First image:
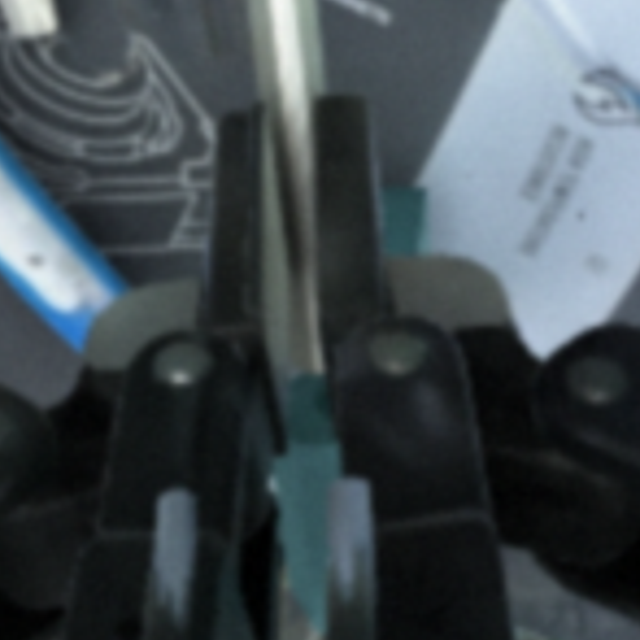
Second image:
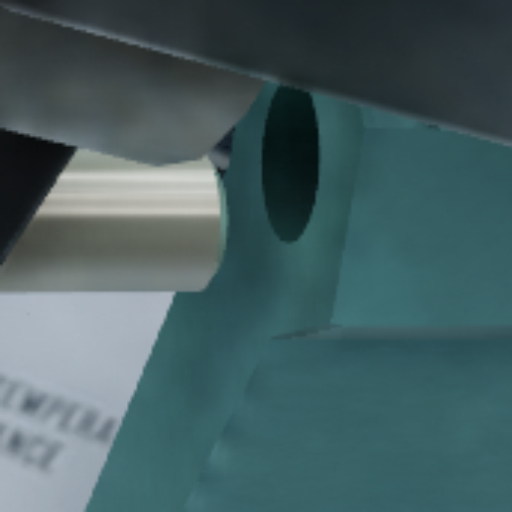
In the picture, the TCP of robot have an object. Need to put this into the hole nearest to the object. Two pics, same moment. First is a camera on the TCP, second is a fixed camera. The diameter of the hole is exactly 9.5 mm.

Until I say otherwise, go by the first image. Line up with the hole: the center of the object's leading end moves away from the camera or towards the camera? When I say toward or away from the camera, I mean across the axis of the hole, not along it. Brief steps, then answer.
The first image: leading end at (321, 362), hole at (349, 400)
The second image: leading end at (210, 221), hole at (289, 160)
Let g be the gap along the axis, d the offset away from the first image's camera, and s the offset to the right in the first image
s ≈ -3.1 mm
In the first image it looks 5.3 mm out along the axis: 0.83 g + 0.56 d + 0.01 s = 5.3
In the second image it looks 3.5 mm across the axis (down is positive): 0.76 d - 0.65 s = 3.5
Solving: g = 5.1 mm, d = 2.0 mm
=> Towards
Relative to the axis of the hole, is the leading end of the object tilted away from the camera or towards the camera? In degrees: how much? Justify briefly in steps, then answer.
If it were straight, the object would be seen about 58° from end-on
It's seen about 59° from end-on
Its rear end leans 59 - 58 = 1° away from the camera, so its leading end points towards the camera
=> Towards, 1°
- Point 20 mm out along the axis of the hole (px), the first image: (336, 266)
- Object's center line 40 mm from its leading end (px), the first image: (289, 72)
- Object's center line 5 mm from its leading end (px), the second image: (125, 221)
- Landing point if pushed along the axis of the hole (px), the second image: (295, 222)
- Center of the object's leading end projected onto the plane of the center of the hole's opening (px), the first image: (324, 394)
